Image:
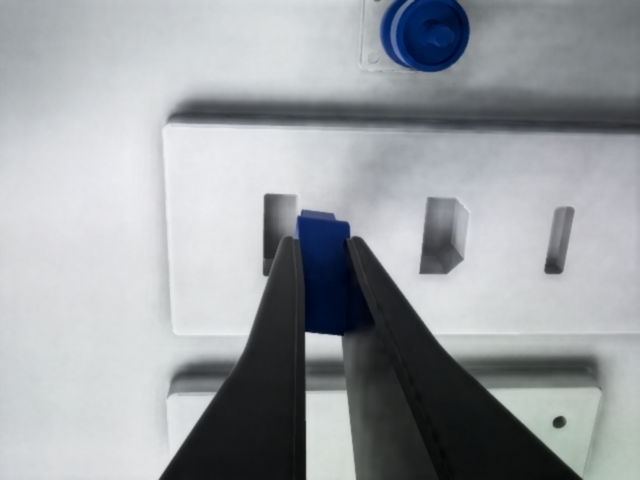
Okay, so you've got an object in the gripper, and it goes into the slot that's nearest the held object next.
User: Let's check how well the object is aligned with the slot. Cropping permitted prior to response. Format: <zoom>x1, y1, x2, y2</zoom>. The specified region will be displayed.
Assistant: <zoom>170, 120, 390, 340</zoom>
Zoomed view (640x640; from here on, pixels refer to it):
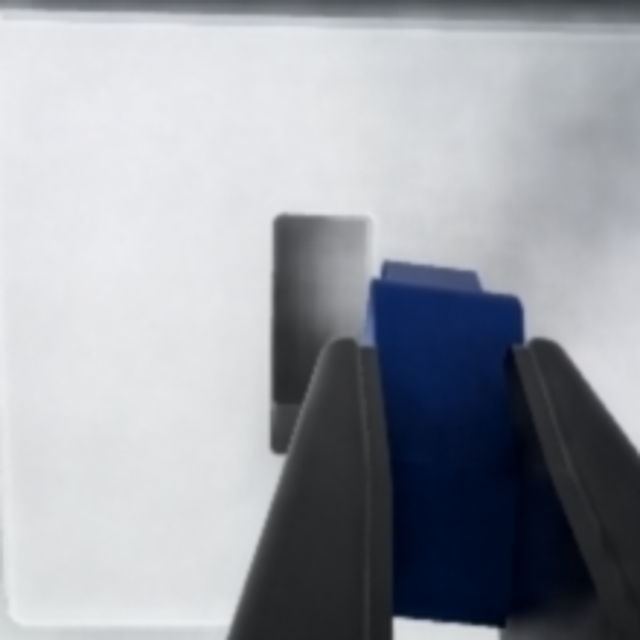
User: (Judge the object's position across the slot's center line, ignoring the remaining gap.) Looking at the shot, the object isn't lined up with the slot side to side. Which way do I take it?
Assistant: Left
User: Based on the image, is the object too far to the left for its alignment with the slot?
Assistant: No
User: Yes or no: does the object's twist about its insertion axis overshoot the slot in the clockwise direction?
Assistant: Yes
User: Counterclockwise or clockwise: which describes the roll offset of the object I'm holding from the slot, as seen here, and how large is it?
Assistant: Clockwise, 7°.
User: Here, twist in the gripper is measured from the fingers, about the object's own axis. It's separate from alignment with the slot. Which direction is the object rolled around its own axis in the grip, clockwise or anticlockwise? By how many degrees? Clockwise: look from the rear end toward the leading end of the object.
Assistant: 7° clockwise
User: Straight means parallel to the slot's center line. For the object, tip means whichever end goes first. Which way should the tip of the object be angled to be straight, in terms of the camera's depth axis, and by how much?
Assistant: Toward the camera, 2°
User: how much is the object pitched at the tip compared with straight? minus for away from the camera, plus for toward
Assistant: -2°
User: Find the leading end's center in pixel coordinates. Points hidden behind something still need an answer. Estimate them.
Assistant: (410, 389)
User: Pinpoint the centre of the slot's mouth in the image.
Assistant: (321, 337)
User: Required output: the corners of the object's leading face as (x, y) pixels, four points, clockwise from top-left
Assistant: (383, 259), (477, 271), (436, 513), (346, 503)
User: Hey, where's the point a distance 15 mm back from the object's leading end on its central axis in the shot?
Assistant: (426, 470)
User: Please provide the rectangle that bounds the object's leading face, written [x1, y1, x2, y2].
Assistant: [346, 259, 477, 513]
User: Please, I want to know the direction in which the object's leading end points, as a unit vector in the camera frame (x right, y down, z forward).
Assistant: [-0.08, -0.31, 0.95]
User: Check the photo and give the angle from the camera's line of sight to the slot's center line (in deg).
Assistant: 20
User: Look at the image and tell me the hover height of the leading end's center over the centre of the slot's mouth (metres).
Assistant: 0.0138
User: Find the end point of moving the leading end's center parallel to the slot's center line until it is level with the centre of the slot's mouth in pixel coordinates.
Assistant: (398, 322)
